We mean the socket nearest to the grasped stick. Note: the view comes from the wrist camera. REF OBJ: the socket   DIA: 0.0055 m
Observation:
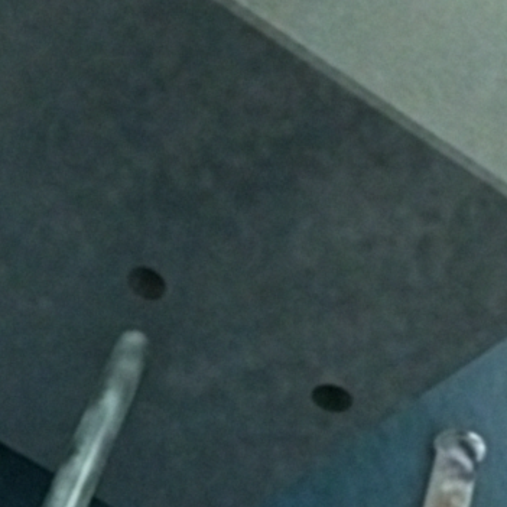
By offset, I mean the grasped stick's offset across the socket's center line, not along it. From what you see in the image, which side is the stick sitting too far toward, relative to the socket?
The right
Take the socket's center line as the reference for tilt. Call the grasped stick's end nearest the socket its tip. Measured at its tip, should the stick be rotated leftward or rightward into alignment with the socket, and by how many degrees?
Rightward, 3.9°
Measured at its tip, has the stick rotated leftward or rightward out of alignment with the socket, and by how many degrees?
Leftward, 3.9°
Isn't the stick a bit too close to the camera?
No
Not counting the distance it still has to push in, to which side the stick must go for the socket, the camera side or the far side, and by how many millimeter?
To the camera side, 1 mm.
